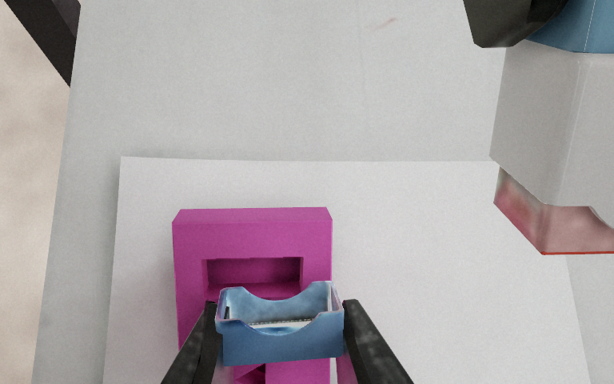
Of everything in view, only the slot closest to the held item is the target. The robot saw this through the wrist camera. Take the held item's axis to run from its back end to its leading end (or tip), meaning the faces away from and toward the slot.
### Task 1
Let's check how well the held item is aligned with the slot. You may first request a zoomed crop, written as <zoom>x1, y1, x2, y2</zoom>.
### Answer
<zoom>170, 144, 410, 384</zoom>
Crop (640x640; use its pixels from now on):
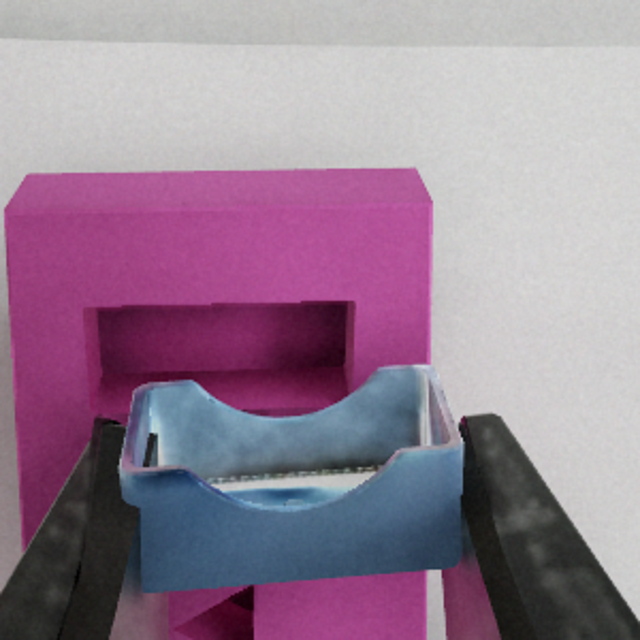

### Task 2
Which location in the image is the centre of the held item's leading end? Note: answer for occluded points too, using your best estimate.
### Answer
(288, 427)

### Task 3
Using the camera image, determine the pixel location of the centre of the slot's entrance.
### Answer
(221, 357)

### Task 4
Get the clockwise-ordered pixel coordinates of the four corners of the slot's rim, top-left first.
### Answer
(82, 307), (355, 300), (355, 405), (87, 414)

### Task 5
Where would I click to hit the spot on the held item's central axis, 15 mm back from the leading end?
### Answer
(296, 519)

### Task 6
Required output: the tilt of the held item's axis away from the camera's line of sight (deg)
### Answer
24.3°

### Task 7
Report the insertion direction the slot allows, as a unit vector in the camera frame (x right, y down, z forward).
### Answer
[-0.08, -0.21, 0.97]

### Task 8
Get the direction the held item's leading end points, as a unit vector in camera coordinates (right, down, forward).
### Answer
[-0.09, -0.21, 0.97]

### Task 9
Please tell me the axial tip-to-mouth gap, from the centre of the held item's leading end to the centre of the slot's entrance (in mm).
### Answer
16.9 mm

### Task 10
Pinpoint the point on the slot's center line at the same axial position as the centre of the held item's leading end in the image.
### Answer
(216, 438)

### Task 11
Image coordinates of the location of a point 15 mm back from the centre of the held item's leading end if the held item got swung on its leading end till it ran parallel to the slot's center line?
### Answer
(294, 521)

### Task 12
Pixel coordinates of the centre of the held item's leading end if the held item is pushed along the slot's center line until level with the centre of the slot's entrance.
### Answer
(283, 347)

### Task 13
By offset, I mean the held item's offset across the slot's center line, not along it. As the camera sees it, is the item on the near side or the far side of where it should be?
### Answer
the near side

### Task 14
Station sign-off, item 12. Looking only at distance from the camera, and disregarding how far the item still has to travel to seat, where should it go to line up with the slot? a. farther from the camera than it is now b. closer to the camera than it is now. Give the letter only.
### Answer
a

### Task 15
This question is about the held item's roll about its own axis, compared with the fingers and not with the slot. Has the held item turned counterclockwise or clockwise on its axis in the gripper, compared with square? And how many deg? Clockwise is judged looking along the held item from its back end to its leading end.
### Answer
counterclockwise, 1.3°

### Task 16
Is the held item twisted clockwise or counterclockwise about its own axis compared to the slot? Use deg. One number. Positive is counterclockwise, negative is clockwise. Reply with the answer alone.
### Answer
2.4

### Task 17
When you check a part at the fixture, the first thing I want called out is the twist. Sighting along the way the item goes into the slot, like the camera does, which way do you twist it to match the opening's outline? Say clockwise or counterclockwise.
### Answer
clockwise

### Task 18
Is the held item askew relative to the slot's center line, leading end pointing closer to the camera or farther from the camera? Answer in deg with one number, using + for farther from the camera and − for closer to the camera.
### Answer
0.5
